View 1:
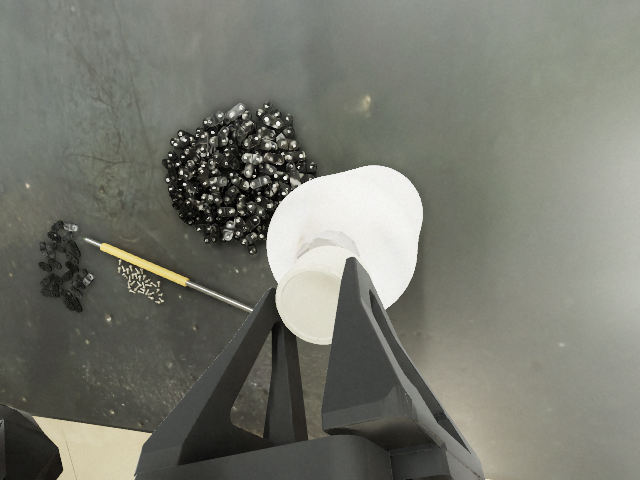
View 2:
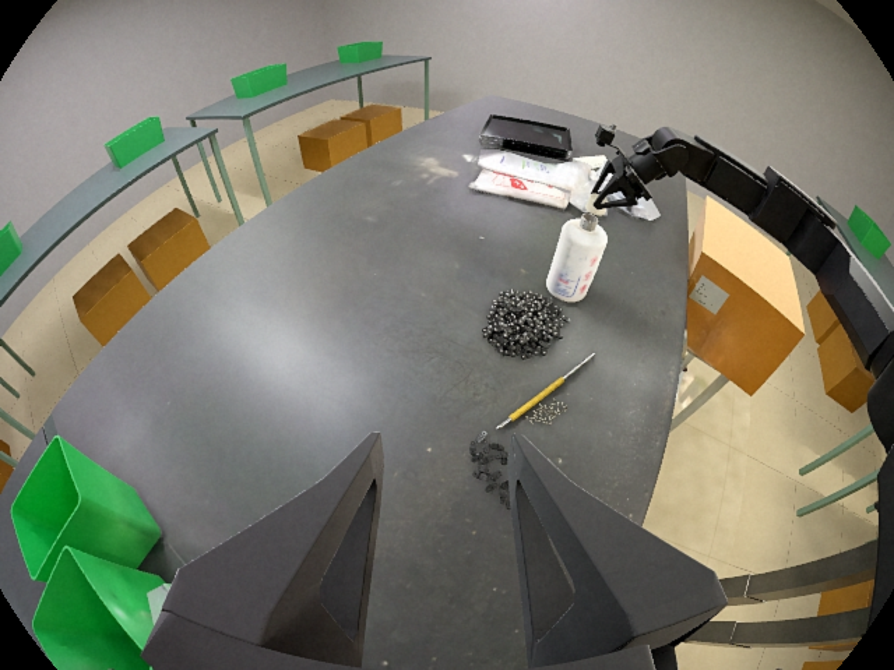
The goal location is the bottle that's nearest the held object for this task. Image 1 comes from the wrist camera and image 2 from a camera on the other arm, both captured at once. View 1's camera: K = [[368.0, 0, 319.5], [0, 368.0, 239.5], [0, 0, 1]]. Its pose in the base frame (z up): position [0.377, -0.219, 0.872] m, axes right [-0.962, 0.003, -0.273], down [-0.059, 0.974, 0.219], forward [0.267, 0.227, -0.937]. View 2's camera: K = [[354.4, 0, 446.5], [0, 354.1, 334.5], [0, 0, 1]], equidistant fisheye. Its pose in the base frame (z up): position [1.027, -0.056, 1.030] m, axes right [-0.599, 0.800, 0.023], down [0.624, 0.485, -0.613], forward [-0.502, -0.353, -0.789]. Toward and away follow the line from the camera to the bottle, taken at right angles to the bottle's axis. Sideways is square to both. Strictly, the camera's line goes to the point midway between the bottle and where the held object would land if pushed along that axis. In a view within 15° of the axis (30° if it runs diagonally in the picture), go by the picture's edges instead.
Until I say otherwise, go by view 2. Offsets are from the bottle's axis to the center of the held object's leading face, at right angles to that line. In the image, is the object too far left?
No
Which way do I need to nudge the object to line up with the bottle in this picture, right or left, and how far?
Left, 5 mm
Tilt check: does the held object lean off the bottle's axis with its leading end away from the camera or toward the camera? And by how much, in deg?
away, 2°
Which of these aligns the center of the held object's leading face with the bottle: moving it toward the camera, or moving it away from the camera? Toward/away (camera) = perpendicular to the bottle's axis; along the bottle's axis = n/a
toward
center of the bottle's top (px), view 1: x=322, y=267
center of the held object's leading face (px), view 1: x=331, y=285
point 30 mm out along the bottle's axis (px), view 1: x=304, y=287
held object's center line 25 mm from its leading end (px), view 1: x=315, y=306
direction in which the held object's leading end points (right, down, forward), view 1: [0.30, -0.23, 0.93]
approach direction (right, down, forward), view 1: [0.27, -0.22, 0.94]
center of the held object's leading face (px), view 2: x=595, y=209
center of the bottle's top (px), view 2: x=590, y=217
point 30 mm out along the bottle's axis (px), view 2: x=594, y=204
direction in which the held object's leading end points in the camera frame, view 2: [-0.02, 0.59, 0.81]
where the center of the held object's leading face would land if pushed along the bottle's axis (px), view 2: x=593, y=216
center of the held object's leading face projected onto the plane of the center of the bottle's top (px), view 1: x=339, y=274
